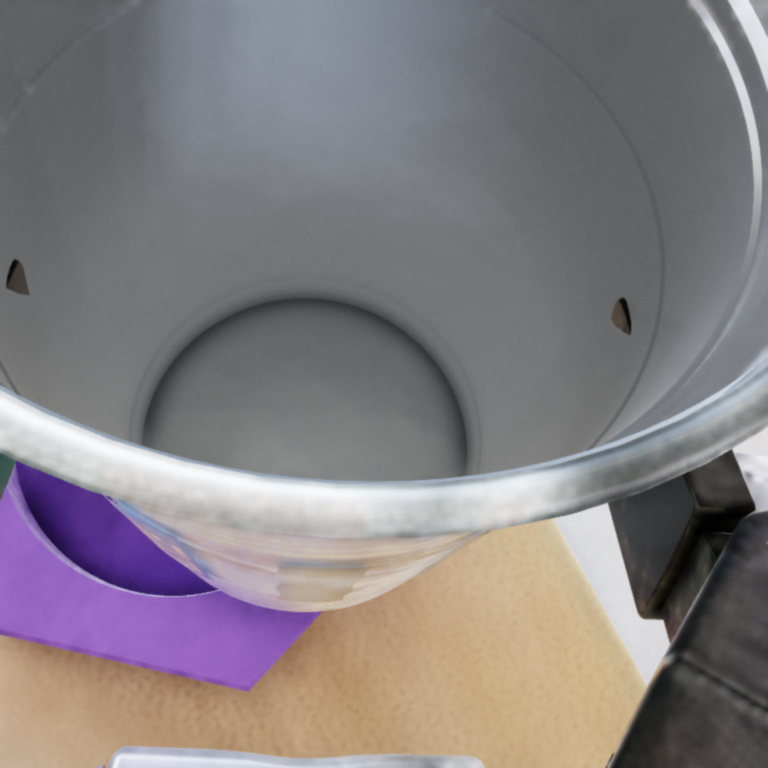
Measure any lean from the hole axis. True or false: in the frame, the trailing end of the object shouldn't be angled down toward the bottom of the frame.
False
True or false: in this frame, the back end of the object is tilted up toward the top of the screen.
True
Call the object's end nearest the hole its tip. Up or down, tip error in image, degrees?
Down 11°
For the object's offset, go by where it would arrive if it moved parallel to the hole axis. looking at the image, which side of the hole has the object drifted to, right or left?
right
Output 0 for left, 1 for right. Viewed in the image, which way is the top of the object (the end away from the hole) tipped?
0
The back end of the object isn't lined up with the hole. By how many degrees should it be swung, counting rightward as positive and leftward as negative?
+5°
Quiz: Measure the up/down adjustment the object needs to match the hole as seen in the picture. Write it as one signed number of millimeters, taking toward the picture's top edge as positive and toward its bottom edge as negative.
+5.7 mm
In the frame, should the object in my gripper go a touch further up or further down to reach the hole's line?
up
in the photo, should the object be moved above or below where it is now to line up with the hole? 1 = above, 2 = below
1
